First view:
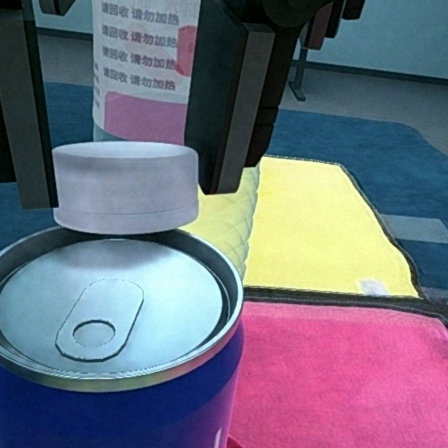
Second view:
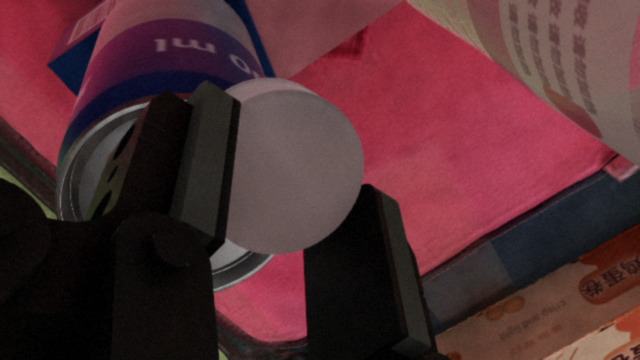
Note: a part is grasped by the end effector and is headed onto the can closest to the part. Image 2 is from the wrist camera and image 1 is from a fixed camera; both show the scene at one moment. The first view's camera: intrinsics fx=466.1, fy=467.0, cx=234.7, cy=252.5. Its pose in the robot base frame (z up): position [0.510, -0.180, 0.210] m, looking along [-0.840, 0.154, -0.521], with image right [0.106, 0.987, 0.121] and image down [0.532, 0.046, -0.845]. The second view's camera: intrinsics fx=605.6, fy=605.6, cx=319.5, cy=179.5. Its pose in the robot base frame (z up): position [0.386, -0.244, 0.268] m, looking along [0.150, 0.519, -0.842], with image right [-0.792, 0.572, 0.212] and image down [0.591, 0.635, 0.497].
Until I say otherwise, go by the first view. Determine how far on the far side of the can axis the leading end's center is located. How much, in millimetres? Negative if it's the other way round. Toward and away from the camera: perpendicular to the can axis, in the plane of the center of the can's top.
22
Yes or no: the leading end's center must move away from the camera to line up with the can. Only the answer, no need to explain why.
No
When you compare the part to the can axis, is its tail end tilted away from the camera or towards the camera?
Away
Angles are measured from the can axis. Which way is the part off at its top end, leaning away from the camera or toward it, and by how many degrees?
Away from the camera, 13.1°
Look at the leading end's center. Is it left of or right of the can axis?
Right
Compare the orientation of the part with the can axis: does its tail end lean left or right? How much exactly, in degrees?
2.3° left
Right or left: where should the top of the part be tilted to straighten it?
right
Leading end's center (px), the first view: [128, 214]
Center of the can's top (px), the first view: [115, 290]
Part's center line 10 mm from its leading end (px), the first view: [126, 171]
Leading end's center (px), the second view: [265, 155]
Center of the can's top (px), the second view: [182, 201]
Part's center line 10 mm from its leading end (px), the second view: [279, 170]
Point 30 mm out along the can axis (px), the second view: [185, 290]
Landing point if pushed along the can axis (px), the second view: [262, 143]
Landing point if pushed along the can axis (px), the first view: [128, 235]
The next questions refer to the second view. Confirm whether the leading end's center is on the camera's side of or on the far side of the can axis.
Camera's side
